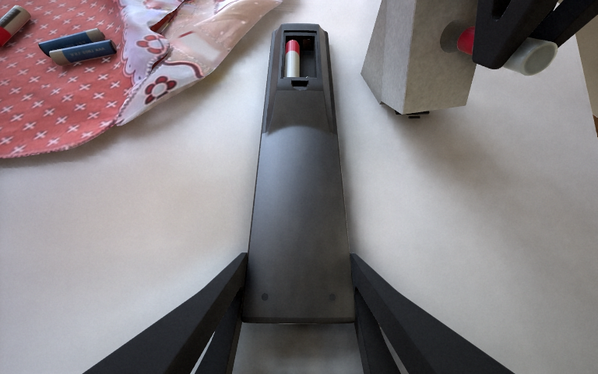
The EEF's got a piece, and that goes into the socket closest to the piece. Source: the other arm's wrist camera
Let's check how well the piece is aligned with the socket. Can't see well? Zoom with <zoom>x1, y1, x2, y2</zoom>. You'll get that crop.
<zoom>420, 0, 520, 100</zoom>
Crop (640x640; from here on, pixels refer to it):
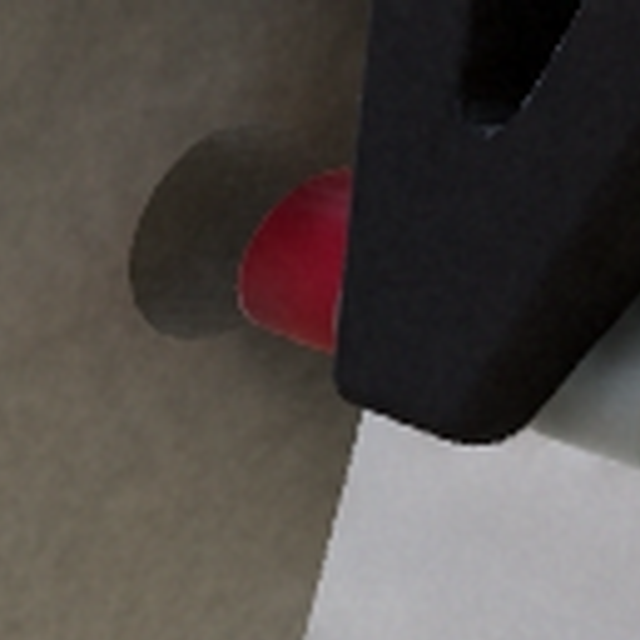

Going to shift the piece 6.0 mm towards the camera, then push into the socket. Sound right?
No. Tilt the piece's tail end 9.0° up in the image, pivoting on its leading end. Then make that move, and push it straight in.
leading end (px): [300, 248]
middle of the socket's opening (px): [224, 233]
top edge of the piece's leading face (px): [332, 167]
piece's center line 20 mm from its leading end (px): [469, 298]
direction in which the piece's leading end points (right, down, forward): [0.01, -0.67, 0.75]
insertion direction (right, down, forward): [-0.01, -0.54, 0.84]
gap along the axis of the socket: 0.4 mm
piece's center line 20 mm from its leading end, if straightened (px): [502, 240]
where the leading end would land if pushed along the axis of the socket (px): [297, 248]
